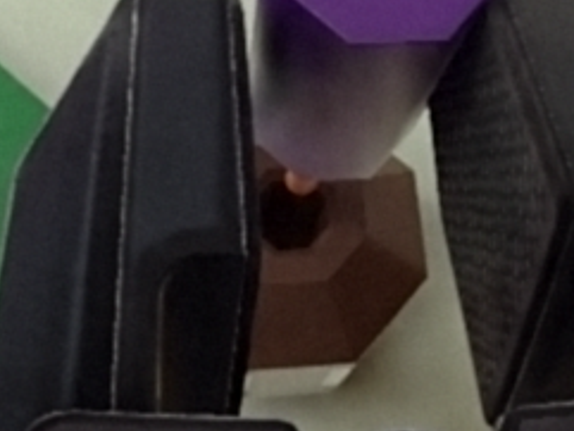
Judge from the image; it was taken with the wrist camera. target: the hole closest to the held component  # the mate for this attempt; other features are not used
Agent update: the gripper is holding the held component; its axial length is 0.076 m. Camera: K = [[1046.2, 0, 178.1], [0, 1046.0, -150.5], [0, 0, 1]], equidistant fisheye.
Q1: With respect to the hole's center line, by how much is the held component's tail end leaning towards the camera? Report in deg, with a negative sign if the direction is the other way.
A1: 4
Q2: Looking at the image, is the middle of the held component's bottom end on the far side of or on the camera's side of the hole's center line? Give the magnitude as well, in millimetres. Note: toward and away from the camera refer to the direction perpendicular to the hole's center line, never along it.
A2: far side, 2.3 mm
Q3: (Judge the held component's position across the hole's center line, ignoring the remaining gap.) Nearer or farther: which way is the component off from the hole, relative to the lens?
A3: Farther
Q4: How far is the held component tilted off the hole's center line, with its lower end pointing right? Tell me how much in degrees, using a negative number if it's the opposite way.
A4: -2
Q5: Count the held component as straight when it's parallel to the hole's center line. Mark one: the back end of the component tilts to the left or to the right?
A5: right
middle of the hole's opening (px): x=290, y=211
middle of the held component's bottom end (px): x=300, y=182
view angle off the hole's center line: 18°
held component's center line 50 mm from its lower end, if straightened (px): x=339, y=19
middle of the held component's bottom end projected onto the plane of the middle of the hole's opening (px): x=297, y=198
